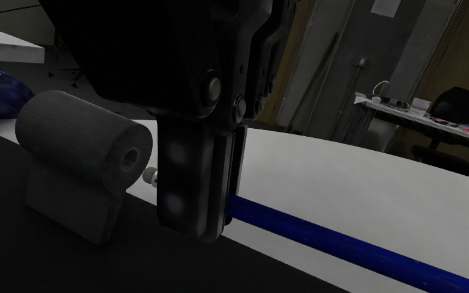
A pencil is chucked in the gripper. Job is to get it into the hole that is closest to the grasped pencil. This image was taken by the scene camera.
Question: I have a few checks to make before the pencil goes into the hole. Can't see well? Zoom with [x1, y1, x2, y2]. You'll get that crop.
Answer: [90, 130, 190, 230]
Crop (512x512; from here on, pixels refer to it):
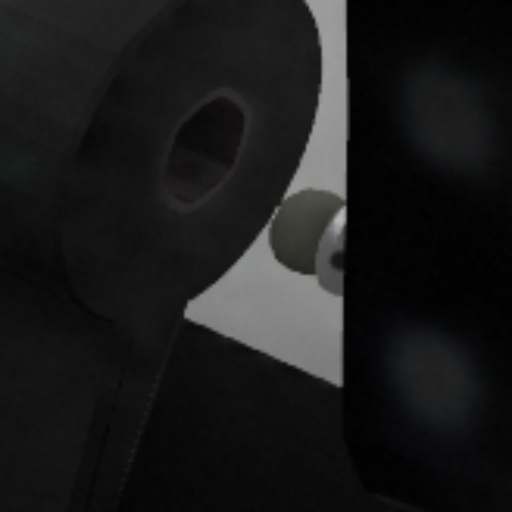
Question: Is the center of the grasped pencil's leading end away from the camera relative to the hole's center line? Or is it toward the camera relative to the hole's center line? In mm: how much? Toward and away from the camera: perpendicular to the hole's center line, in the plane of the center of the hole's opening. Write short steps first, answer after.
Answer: Leading end at (280, 219), hole at (205, 150)
Gap along the axis ≈ 6.5 mm
Pushed straight in, it lands at (207, 185)
Its miss has a component of 18.1 px away from the camera
Scale that way ≈ 7.53 px/mm
Offset = 18.1 / 7.53 = 2.4 mm
So: away, 2.4 mm
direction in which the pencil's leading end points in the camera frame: [-0.92, -0.28, 0.28]
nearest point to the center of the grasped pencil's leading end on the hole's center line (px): (280, 184)
